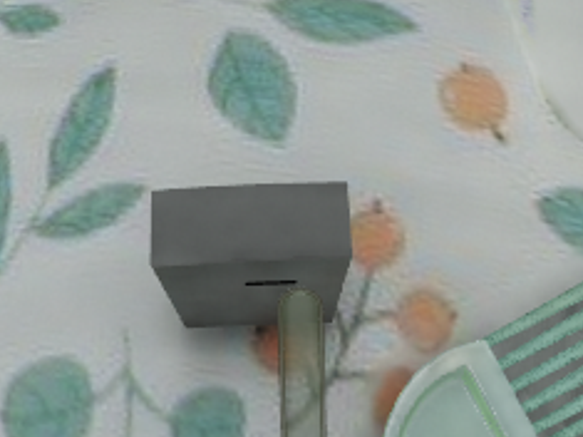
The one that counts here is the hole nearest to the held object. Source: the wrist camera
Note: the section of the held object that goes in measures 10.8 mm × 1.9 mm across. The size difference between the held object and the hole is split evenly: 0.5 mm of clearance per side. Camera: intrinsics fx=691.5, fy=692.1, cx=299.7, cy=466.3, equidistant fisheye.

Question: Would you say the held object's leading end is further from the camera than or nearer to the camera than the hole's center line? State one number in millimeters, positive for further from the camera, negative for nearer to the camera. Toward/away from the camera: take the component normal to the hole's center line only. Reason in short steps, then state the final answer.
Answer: Leading end at [299, 287], hole at [270, 283]
Gap along the axis ≈ 0.0 mm
Pushed straight in, it lands at [299, 287]
Its miss has a component of 5.8 px further from the camera
Scale that way ≈ 1.3 px/mm
Offset = 5.8 / 1.3 = 4.5 mm
=> 4.5
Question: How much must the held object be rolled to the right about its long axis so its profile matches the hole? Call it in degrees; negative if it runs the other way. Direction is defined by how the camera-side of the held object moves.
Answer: 1
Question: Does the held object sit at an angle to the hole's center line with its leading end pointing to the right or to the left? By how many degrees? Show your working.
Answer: Leading end at [299, 287]
30 mm back along its center line: [303, 416]
If it were straight, that would be at [304, 415]
The difference has a component of 1.7 px to the left
At about 4.44 px/mm, that's 1.7 / 4.44 = 0.4 mm
Its tail end leans asin(0.4 / 30) = 1° that way, so its leading end points to the right
=> Right, 1°
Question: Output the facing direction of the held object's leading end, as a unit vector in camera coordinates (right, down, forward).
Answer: [-0.03, -1.00, 0.02]
